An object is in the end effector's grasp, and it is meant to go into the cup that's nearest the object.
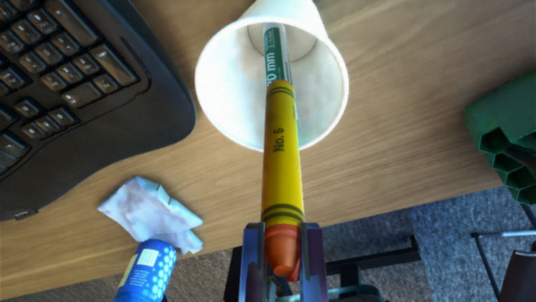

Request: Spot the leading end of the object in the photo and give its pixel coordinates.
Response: [280, 91]
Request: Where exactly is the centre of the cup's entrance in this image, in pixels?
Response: [271, 93]
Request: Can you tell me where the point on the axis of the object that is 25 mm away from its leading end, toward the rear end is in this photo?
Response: [280, 116]
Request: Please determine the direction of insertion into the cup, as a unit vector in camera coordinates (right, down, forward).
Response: [0.11, -0.63, 0.77]
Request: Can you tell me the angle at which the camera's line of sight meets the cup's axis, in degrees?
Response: 31
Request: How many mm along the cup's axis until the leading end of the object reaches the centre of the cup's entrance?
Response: 2.8 mm
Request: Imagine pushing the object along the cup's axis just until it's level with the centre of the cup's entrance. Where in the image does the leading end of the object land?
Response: [280, 89]
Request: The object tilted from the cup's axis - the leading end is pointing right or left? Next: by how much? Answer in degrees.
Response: 5° left
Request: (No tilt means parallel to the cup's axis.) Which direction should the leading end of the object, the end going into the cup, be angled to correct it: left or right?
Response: right
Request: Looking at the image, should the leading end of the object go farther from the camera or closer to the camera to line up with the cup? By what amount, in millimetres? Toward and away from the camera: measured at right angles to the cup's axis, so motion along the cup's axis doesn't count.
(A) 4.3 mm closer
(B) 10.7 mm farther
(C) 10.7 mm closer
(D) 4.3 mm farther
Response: D
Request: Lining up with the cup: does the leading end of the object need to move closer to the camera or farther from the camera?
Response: farther
